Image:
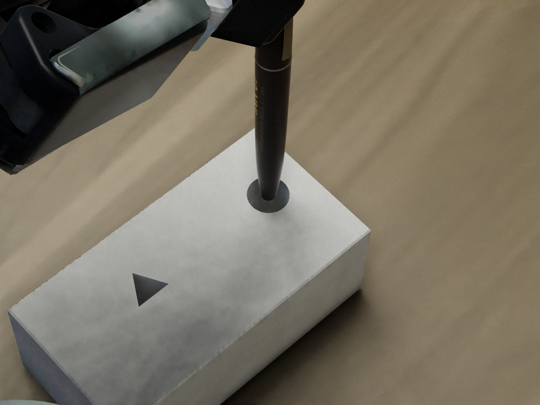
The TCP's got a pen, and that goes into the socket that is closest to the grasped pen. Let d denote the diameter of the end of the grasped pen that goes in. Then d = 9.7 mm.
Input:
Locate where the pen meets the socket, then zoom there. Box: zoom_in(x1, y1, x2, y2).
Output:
zoom_in(210, 120, 320, 230)
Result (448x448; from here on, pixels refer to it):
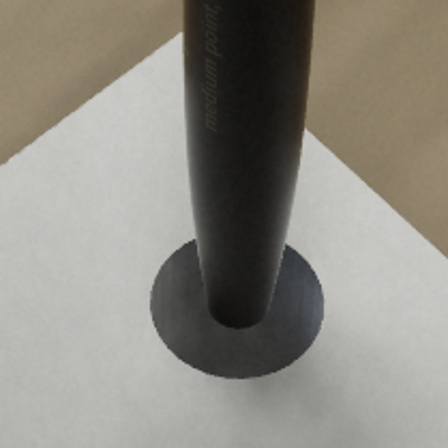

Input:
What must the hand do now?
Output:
It's lined up and straight, so guide it straight in.
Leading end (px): x=238, y=302
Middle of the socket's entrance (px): x=237, y=303
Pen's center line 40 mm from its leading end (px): x=248, y=17
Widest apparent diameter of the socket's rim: 175 px
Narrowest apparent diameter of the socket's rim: 148 px

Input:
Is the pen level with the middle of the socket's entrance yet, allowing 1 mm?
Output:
Yes
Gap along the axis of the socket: 0.3 mm
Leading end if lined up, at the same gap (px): x=237, y=301
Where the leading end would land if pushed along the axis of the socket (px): x=238, y=304
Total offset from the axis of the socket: 0.1 mm
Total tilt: 1.2°
